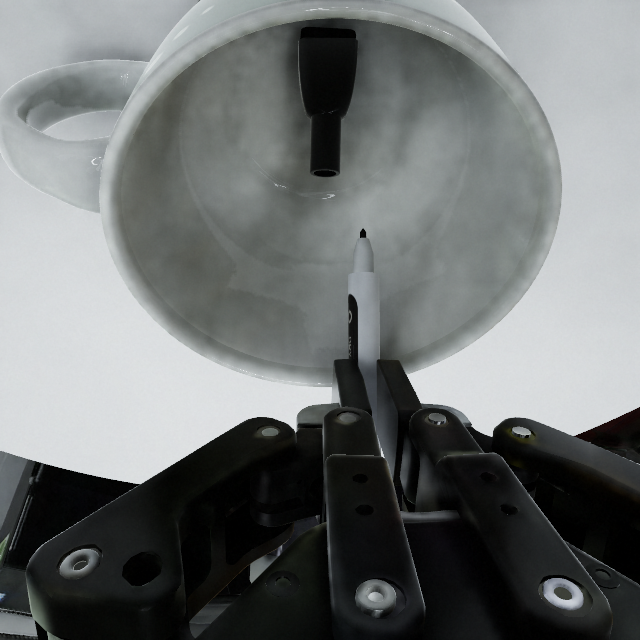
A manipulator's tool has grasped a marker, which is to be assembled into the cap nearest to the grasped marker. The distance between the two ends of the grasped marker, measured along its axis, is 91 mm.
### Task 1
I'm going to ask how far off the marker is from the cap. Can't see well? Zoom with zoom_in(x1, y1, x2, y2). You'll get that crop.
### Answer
zoom_in(250, 100, 470, 320)
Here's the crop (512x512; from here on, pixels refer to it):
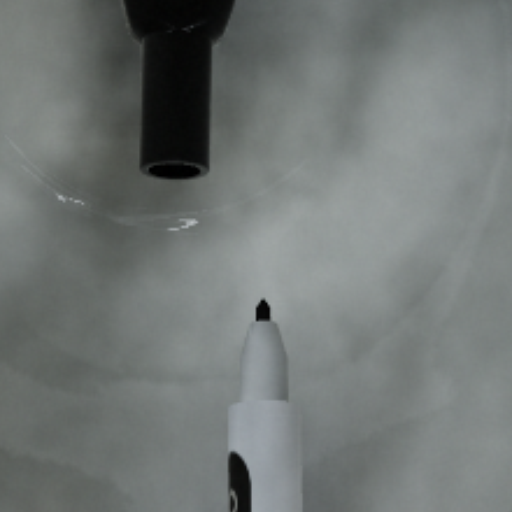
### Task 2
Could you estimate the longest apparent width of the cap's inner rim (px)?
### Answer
52 px
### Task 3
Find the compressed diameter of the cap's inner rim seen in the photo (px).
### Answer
15 px
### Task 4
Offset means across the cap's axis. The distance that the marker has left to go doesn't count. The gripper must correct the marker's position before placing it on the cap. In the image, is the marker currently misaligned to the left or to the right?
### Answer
To the right
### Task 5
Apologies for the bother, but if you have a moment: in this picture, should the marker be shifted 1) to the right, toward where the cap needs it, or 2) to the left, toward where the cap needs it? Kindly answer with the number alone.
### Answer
2
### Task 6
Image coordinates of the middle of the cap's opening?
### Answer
[174, 171]
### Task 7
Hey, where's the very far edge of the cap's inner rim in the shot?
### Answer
[175, 178]
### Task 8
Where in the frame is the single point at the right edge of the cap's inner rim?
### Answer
[200, 171]
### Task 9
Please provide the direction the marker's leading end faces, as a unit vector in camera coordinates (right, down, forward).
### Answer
[0.00, -0.99, 0.14]
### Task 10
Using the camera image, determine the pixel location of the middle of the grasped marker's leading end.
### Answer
[263, 297]
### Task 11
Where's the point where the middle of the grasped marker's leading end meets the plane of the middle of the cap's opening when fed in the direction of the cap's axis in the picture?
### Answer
[265, 171]
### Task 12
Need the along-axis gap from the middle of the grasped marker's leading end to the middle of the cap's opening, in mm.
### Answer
17.8 mm
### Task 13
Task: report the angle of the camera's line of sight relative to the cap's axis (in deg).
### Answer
74°
